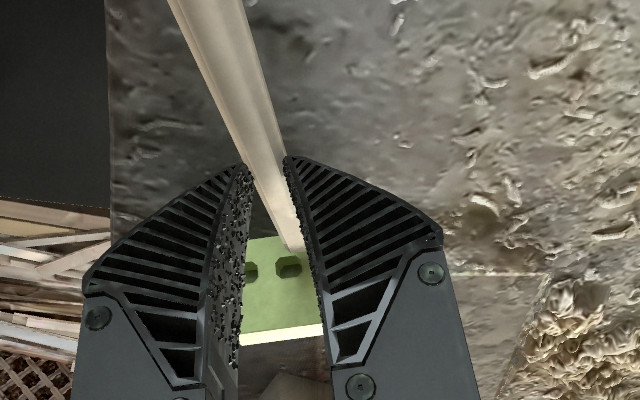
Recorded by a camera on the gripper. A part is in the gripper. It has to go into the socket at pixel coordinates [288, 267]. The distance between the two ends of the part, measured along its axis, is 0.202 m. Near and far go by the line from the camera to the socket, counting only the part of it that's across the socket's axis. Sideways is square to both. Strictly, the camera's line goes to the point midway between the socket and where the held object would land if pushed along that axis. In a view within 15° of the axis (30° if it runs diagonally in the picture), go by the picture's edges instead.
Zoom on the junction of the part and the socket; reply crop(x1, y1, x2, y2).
crop(250, 210, 350, 310)
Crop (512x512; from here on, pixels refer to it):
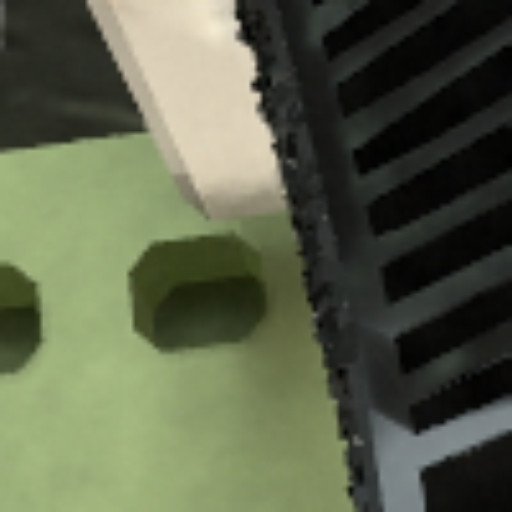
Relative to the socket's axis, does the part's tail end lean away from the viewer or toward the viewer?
Toward
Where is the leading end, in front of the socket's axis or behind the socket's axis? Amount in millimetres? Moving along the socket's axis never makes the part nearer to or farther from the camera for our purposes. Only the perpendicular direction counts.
4.3 mm behind
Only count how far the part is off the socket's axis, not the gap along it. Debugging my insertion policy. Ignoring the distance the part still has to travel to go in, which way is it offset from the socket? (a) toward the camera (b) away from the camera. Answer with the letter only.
b
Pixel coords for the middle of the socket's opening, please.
(197, 291)
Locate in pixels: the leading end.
(243, 164)
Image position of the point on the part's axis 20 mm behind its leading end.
(222, 107)
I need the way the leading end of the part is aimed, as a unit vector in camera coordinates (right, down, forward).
[0.05, 0.28, 0.96]
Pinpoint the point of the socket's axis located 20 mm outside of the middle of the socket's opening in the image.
(164, 228)
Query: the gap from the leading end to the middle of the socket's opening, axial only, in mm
13.1
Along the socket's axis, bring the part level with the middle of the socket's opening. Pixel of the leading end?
(261, 208)
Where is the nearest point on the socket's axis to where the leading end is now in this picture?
(176, 251)
